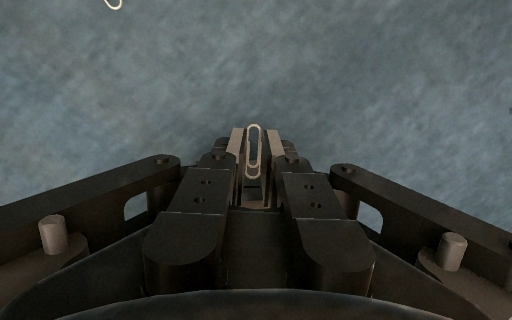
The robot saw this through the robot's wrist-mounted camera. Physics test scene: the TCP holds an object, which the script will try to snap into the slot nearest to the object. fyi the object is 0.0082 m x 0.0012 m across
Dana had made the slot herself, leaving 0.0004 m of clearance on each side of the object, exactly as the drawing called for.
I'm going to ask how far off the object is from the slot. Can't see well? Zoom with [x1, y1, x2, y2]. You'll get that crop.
[210, 110, 310, 210]
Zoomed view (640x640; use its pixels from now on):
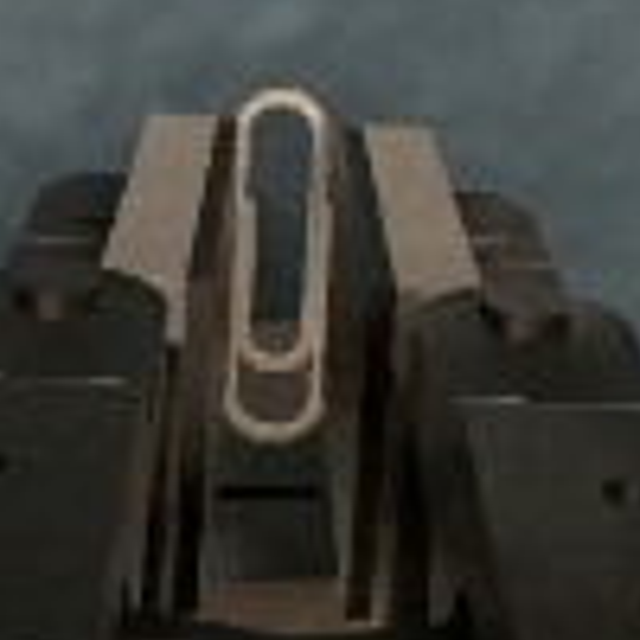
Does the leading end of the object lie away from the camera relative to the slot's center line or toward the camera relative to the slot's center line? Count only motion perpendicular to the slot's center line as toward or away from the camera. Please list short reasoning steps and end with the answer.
Leading end at (270, 439), slot at (266, 492)
Gap along the axis ≈ 2.7 mm
Pushed straight in, it lands at (268, 469)
Its miss has a component of 22.8 px away from the camera
Scale that way ≈ 5.74 px/mm
Offset = 22.8 / 5.74 = 4.0 mm
=> Away
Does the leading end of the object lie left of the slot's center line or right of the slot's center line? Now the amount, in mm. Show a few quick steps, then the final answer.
Leading end at (270, 439), slot at (266, 492)
Gap along the axis ≈ 2.7 mm
Pushed straight in, it lands at (268, 469)
Its miss has a component of 0.9 px right
Scale that way ≈ 12.68 px/mm
Offset = 0.9 / 12.68 = 0.1 mm
=> 0.1 mm right
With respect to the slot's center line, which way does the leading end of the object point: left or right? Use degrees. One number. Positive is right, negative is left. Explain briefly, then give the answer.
Leading end at (270, 439)
20 mm back along its center line: (284, 199)
If it were straight, that would be at (283, 200)
The difference has a component of 0.1 px right
At about 13.23 px/mm, that's 0.1 / 13.23 = 0.0 mm
Its back end leans asin(0.0 / 20) = 0° that way
=> 0
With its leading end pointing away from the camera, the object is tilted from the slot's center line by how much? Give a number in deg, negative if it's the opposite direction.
0
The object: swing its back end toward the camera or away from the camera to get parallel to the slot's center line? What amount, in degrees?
0°
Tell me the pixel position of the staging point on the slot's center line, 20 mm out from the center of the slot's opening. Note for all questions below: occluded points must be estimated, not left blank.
(280, 251)
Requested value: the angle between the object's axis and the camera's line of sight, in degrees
65
